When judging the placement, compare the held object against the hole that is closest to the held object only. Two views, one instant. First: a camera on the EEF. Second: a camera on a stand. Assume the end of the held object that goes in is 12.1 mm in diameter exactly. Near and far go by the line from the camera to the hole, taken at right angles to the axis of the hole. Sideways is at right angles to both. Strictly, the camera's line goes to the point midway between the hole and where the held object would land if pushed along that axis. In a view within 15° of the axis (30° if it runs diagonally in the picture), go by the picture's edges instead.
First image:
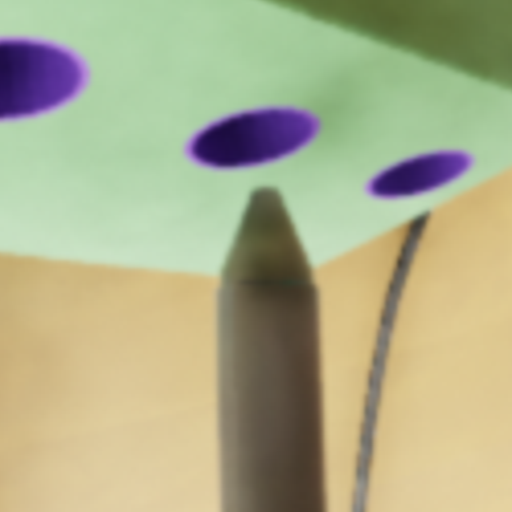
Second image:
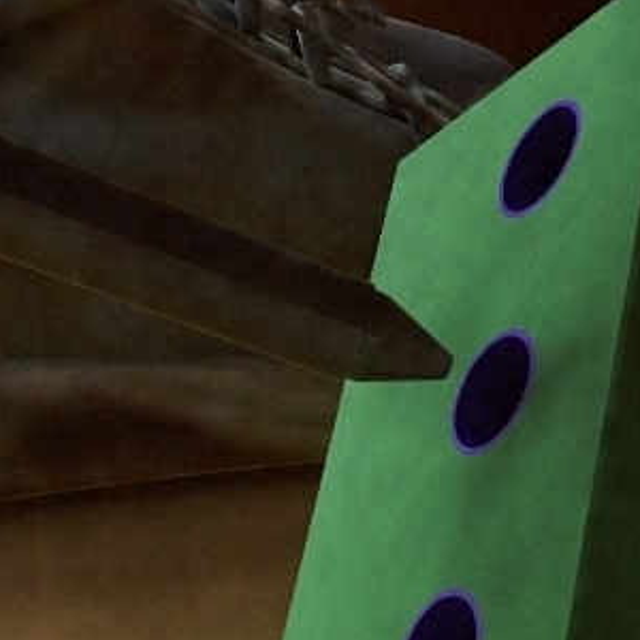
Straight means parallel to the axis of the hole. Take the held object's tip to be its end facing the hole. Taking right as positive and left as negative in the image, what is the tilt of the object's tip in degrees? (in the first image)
12°

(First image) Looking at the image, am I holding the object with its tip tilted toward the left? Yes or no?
No

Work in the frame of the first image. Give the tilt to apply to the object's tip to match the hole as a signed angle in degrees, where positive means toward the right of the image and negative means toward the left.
-12°

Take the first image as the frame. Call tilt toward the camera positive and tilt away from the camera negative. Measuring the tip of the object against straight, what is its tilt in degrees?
+9°
